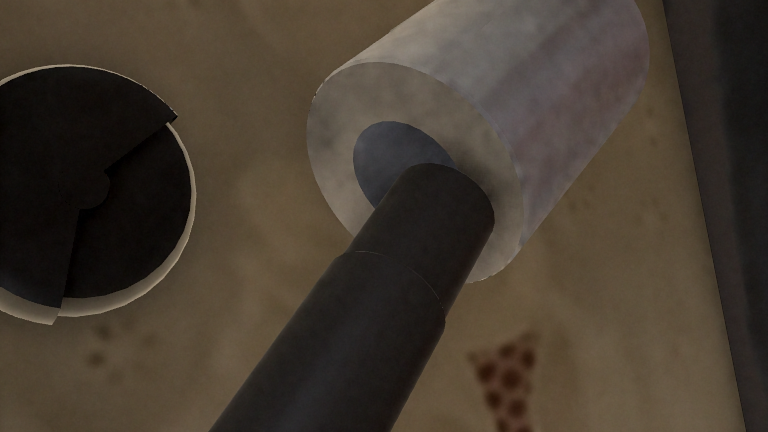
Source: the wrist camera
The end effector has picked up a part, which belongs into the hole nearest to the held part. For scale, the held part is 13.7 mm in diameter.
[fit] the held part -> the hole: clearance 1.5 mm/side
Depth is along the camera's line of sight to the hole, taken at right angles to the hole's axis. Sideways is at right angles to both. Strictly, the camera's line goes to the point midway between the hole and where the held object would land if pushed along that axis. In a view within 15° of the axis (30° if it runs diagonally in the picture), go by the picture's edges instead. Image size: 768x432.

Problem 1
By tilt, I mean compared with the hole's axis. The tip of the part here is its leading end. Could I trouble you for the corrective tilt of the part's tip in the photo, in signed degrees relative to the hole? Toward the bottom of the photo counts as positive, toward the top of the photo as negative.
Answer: +8°
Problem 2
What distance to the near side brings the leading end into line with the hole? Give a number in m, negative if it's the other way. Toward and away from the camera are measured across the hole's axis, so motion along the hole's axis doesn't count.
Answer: -0.0052
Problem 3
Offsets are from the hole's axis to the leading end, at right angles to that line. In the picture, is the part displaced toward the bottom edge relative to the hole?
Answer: Yes
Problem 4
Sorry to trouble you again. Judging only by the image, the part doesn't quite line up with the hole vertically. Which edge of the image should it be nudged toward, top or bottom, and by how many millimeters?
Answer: Top, 5.3 mm
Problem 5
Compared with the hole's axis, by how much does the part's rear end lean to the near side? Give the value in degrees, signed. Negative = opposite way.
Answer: 1
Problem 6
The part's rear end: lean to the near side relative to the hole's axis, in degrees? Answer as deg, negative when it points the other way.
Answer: 1
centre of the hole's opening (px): (407, 180)
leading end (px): (445, 204)
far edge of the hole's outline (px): (377, 211)
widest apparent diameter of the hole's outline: 133 px
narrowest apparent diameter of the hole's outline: 91 px
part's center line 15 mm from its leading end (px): (390, 291)
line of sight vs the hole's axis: 47°
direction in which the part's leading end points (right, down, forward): [0.43, -0.62, 0.66]
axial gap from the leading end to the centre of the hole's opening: 0.0032 m
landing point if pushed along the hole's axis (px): (458, 190)
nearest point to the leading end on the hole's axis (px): (393, 193)
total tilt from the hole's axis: 9°
